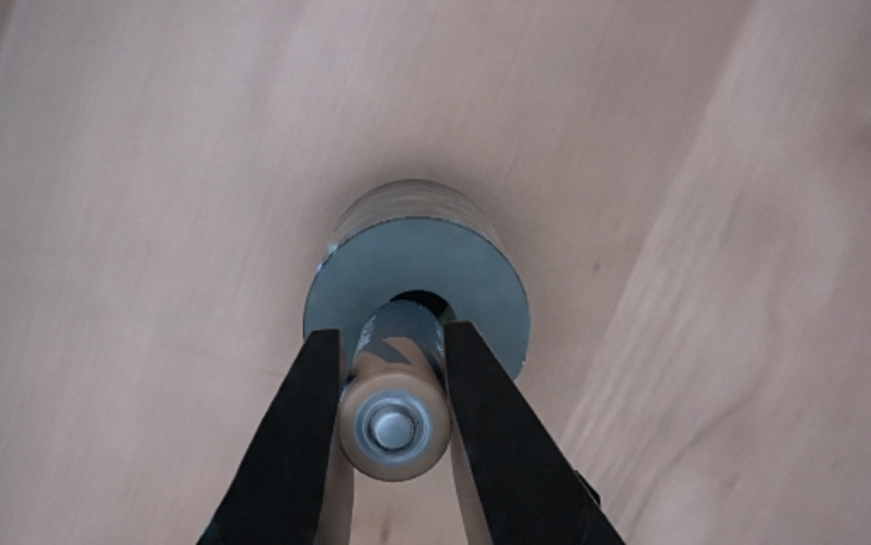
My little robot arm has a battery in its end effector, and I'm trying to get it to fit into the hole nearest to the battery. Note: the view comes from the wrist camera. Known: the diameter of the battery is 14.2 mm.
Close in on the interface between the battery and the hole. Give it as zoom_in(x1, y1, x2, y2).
zoom_in(260, 250, 520, 510)
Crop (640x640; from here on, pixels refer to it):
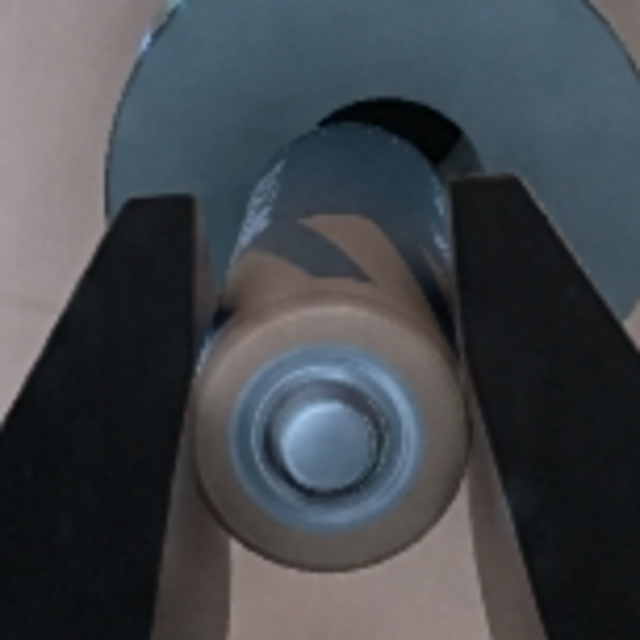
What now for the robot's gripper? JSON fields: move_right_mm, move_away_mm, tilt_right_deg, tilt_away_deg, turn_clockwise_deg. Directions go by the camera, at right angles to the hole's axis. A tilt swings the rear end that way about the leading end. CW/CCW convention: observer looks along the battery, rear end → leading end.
{"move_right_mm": 2.7, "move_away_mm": 0.2, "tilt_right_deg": 1, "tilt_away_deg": 5, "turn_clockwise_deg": 0}
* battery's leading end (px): [348, 220]
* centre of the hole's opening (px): [386, 197]
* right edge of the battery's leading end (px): [449, 218]
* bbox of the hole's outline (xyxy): [284, 97, 487, 294]
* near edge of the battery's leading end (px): [346, 121]
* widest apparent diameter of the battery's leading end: 201 px
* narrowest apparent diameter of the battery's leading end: 196 px
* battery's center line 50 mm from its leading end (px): [326, 445]
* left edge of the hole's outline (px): [283, 199]
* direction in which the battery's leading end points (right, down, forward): [-0.01, -0.14, 0.99]
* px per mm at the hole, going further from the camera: 13.1
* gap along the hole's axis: 6.1 mm
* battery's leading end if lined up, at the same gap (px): [387, 222]
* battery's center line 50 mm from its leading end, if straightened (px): [346, 531]
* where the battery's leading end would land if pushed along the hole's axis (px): [349, 195]
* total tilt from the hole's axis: 5°
